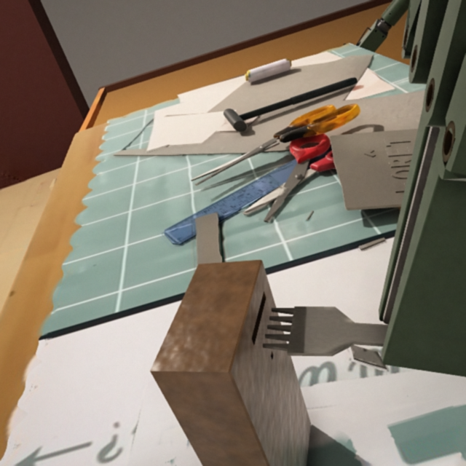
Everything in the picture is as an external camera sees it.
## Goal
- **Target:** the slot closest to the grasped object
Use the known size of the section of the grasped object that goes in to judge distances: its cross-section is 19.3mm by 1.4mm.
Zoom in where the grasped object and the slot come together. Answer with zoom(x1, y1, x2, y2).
zoom(230, 190, 420, 380)
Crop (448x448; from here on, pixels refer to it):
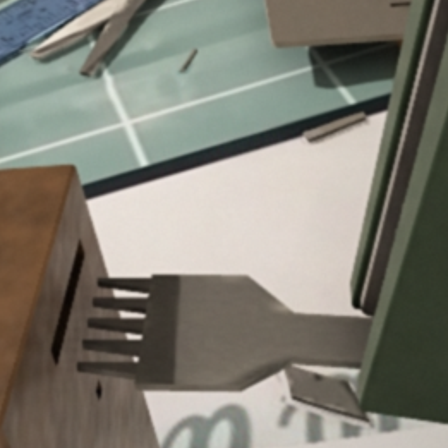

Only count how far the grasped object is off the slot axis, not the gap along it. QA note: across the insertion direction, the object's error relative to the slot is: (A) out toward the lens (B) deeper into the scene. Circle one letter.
B

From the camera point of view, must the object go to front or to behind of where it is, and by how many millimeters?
To front, 2.5 mm

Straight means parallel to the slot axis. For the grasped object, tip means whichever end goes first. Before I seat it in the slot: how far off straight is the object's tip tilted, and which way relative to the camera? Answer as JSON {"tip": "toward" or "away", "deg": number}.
{"tip": "toward", "deg": 7}

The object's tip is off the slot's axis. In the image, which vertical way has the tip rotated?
Up

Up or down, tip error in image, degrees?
Up 5°

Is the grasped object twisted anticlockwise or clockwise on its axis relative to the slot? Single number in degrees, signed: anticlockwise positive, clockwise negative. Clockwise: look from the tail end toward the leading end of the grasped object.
+3

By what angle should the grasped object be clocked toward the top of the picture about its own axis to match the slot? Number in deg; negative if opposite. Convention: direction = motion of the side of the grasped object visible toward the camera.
+3

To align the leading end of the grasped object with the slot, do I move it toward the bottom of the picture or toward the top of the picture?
Up

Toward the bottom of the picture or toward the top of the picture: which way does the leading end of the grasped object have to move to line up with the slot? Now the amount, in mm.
Up, 3.2 mm

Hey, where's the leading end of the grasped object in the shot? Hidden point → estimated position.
(85, 322)

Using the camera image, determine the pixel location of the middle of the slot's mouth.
(68, 299)

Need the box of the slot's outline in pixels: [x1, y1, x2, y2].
[50, 237, 84, 368]

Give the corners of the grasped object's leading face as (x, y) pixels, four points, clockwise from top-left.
(93, 277), (93, 283), (77, 372), (76, 366)

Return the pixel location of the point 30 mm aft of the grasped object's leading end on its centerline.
(314, 337)

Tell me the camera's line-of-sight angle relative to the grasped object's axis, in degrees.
80°

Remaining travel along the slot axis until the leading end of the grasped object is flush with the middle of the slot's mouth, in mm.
1.5 mm

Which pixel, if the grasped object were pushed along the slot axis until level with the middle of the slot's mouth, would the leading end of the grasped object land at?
(74, 323)

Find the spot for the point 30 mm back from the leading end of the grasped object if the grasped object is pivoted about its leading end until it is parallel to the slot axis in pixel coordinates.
(312, 318)
